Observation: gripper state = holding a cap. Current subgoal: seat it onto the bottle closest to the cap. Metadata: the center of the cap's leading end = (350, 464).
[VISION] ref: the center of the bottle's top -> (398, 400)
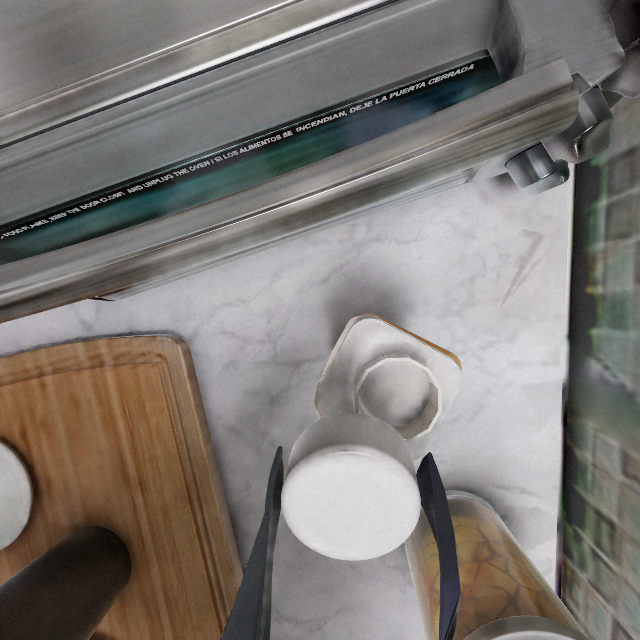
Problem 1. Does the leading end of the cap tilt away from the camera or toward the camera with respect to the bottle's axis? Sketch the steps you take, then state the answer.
If it were straight, the cap would be seen about 23° from end-on
It's seen about 38° from end-on
Its back end leans 38 - 23 = 15° away from the camera, so its leading end points toward the camera
Answer: toward
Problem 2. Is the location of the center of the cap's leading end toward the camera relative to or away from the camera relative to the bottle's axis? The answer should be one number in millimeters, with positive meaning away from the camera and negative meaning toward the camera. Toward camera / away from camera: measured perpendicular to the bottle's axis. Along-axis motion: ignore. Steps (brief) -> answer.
Leading end at (350, 464), bottle at (398, 400)
Gap along the axis ≈ 30.8 mm
Pushed straight on, it lands at (349, 434)
Its miss has a component of 22.2 px away from the camera
Scale that way ≈ 2.35 px/mm
Offset = 22.2 / 2.35 = 9.4 mm
Answer: +9.4
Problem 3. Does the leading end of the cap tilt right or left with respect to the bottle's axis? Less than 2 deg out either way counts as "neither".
right
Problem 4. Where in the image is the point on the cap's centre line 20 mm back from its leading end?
(350, 509)
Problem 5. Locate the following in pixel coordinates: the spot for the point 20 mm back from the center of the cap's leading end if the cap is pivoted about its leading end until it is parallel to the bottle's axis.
(351, 493)
